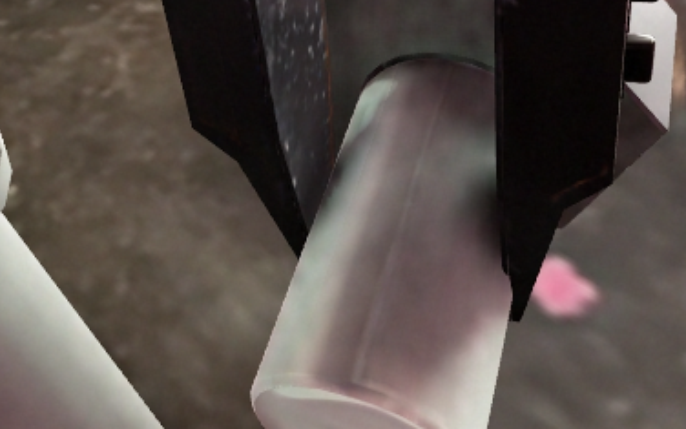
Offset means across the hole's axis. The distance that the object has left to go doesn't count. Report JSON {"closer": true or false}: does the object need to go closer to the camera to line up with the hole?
{"closer": false}

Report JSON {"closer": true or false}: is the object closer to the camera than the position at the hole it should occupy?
{"closer": true}
